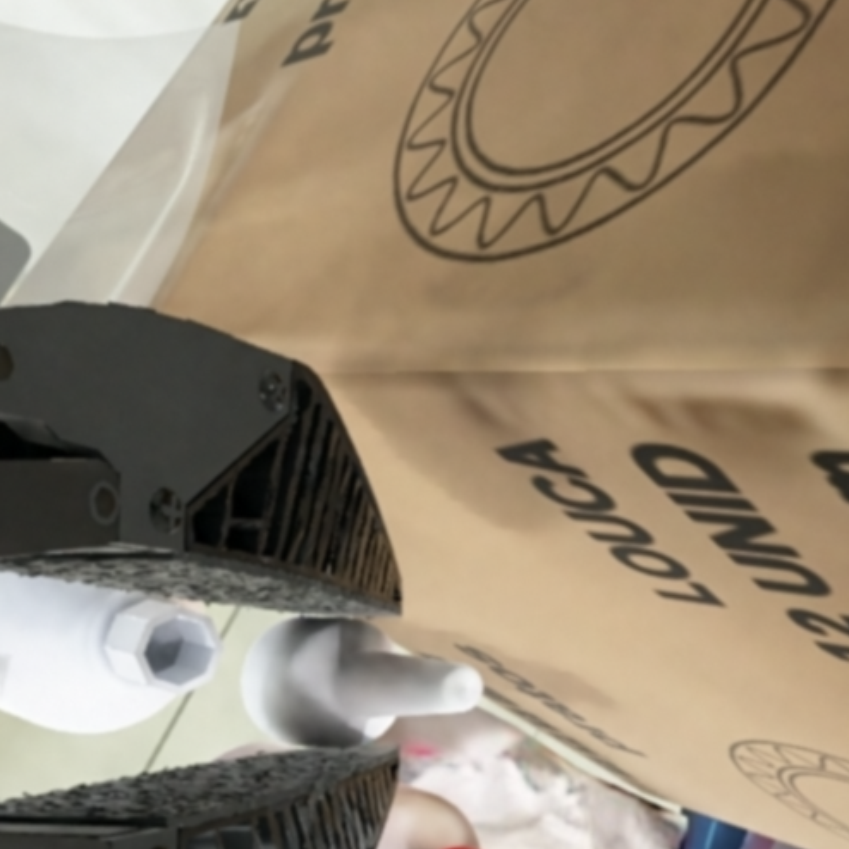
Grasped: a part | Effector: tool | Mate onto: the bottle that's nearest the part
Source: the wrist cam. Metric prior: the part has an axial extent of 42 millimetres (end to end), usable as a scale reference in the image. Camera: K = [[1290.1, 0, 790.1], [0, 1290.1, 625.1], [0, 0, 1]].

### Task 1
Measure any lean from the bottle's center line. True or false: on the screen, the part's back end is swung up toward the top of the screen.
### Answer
True
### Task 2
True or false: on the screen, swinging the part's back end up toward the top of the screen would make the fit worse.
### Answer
True
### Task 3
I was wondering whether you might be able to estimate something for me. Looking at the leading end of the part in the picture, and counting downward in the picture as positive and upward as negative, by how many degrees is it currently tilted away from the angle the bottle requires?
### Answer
+6.3°
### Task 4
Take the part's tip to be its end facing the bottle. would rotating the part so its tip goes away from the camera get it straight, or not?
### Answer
no
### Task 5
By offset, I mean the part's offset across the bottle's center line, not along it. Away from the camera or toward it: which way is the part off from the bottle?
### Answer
away
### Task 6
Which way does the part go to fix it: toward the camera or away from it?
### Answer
Toward the camera, 2.2 mm.
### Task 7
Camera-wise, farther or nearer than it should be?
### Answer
Farther
